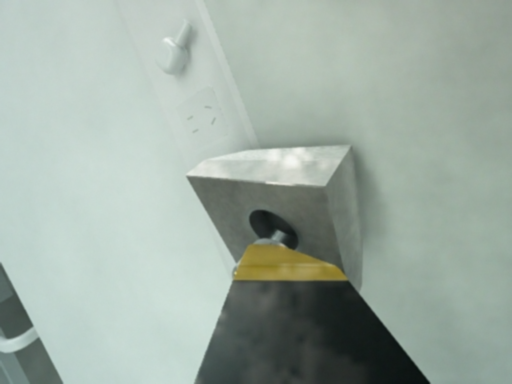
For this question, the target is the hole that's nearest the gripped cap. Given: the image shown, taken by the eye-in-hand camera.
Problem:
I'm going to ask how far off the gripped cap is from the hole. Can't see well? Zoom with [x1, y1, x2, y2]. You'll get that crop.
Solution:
[210, 170, 350, 310]
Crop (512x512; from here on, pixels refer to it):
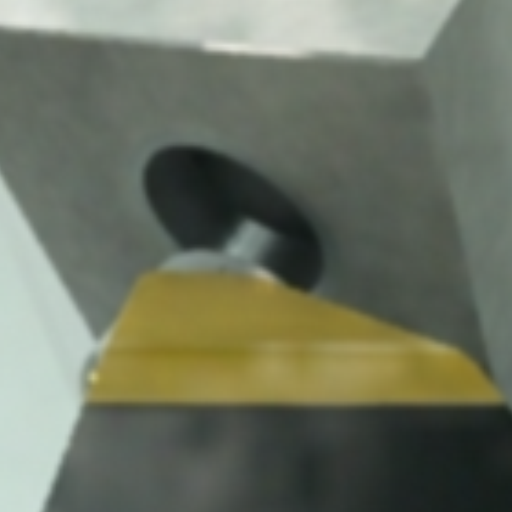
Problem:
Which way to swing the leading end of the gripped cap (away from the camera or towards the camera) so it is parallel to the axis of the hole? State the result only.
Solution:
towards
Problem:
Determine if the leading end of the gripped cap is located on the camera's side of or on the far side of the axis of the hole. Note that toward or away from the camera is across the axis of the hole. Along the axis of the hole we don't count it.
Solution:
far side
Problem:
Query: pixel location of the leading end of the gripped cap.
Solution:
(242, 322)
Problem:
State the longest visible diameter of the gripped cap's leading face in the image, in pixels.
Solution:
201
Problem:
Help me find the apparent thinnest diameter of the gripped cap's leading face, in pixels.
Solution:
114
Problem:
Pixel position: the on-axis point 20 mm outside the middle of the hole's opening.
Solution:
(151, 332)
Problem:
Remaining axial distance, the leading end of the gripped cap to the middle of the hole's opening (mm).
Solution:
9.3 mm
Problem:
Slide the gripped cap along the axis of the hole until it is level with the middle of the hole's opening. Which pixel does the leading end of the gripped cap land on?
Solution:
(274, 272)
